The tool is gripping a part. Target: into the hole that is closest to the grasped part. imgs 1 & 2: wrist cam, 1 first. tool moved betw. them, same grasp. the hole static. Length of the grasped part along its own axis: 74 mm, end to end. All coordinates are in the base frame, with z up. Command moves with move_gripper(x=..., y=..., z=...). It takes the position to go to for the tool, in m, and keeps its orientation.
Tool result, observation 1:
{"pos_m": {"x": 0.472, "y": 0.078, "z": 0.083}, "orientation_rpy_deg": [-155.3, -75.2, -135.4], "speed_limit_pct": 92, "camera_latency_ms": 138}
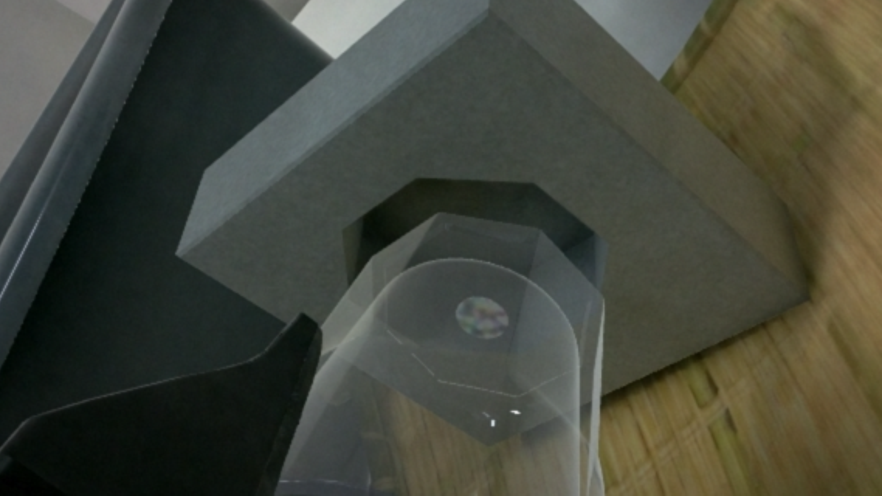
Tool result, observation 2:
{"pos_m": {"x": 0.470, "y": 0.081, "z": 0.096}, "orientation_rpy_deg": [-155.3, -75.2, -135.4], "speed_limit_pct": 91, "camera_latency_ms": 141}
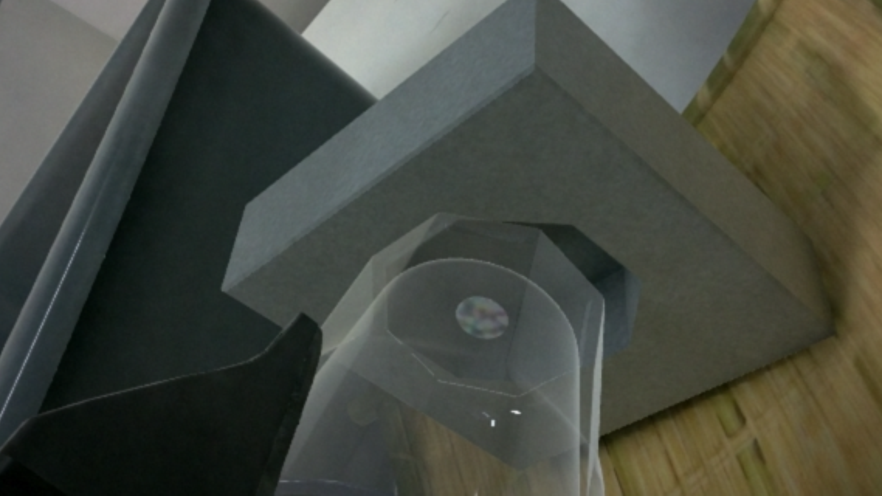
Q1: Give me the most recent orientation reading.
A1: [-155.3, -75.2, -135.4]
